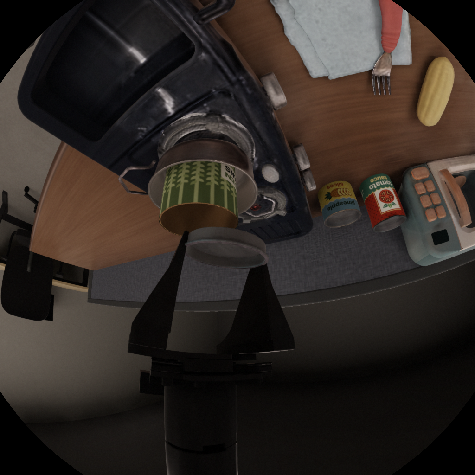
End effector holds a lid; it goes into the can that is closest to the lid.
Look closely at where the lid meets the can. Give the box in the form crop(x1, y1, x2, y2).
crop(130, 130, 360, 360)
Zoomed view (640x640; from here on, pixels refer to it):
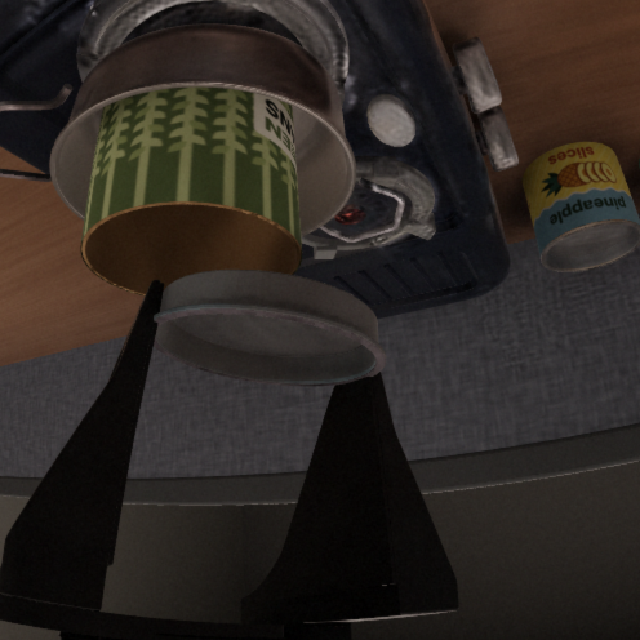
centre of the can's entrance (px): (191, 260)
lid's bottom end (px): (269, 317)
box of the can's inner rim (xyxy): [85, 205, 296, 299]
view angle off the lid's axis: 70 degrees
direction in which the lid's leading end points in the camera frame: [0.11, -0.92, 0.38]
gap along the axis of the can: 17 mm
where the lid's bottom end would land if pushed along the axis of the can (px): (267, 258)
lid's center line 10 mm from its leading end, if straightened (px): (270, 352)
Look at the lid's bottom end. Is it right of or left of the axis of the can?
right
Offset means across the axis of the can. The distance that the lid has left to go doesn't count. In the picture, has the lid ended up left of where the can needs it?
No
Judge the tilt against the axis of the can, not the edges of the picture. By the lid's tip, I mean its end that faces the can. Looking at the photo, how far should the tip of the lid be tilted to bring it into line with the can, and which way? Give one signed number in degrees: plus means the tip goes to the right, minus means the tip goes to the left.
-9°
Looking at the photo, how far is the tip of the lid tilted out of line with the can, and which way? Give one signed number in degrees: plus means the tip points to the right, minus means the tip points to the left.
9°
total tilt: 9 degrees
